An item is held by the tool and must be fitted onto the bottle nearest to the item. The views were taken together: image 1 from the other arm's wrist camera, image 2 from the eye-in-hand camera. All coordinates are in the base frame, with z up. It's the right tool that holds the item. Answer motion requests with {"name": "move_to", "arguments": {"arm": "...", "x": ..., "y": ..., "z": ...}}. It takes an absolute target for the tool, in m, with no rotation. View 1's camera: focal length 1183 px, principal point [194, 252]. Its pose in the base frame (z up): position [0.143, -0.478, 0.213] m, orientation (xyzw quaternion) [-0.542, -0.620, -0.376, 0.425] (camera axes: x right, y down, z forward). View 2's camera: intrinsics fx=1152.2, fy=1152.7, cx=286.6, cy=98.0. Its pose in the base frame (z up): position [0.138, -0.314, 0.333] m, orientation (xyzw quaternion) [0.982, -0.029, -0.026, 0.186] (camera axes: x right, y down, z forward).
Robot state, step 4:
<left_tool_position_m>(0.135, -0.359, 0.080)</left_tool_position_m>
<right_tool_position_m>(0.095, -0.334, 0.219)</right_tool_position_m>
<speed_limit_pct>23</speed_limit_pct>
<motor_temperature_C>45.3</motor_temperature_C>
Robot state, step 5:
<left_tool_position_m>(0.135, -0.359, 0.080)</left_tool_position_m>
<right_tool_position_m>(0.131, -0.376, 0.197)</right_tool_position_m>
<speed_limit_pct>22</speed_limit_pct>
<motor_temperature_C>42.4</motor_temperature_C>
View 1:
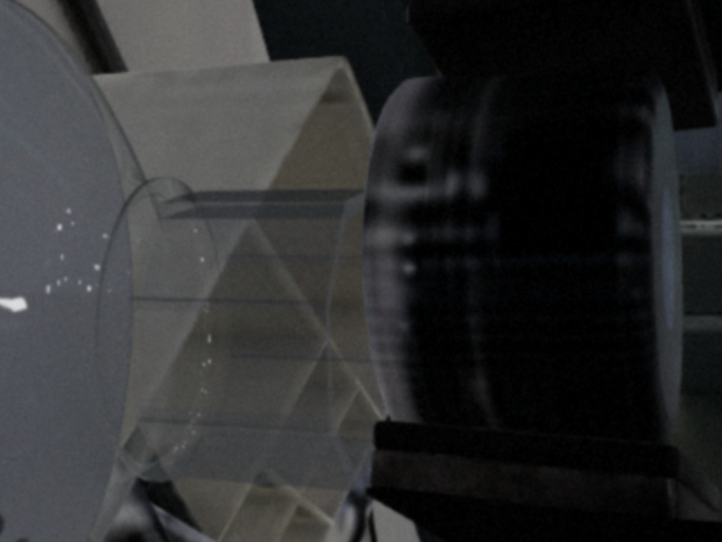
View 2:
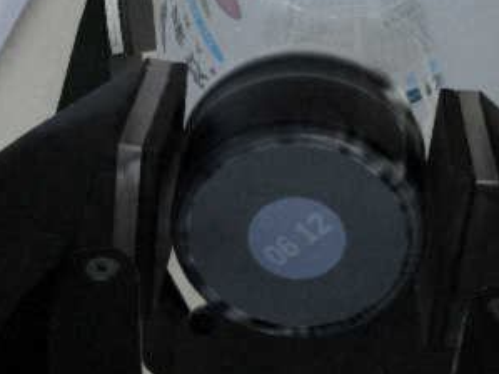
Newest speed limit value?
22%
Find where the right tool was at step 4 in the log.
(0.095, -0.334, 0.219)
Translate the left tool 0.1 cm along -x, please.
{"name": "move_to", "arguments": {"arm": "left", "x": 0.134, "y": -0.359, "z": 0.080}}
